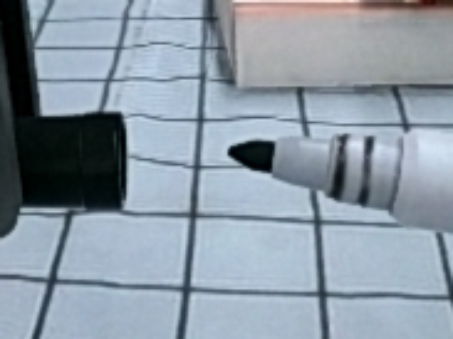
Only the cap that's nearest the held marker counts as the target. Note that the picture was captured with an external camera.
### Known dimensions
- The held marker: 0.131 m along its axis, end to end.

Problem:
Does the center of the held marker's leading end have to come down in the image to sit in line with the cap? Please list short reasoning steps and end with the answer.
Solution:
Leading end at (228, 151), cap at (124, 161)
Gap along the axis ≈ 17.4 mm
Pushed straight in, it lands at (127, 152)
Its miss has a component of 8.9 px up in the image
Scale that way ≈ 6.01 px/mm
Offset = 8.9 / 6.01 = 1.5 mm
Answer: Yes
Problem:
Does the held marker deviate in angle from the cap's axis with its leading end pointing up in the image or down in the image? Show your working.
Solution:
Leading end at (228, 151)
30 mm back along its center line: (400, 176)
If it were straight, that would be at (398, 148)
The difference has a component of 27.6 px down in the image
At about 6.04 px/mm, that's 27.6 / 6.04 = 4.6 mm
Its back end leans asin(4.6 / 30) = 9° that way, so its leading end points up in the image
Answer: Up
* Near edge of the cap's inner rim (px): (120, 161)
